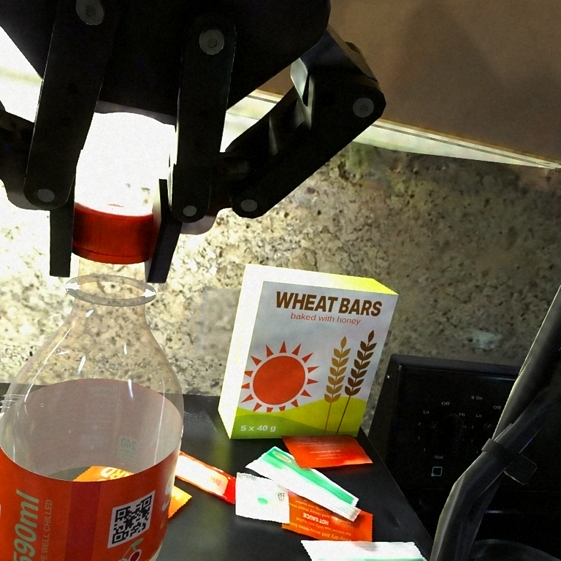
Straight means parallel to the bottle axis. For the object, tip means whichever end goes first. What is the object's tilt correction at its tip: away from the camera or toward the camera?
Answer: The tip needs 3.0° toward the camera.
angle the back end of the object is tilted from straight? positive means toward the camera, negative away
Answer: +3.0°
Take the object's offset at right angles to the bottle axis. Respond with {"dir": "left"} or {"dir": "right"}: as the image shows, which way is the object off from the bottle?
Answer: {"dir": "left"}
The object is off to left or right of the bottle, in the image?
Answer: Left
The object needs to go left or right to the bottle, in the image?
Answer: Right
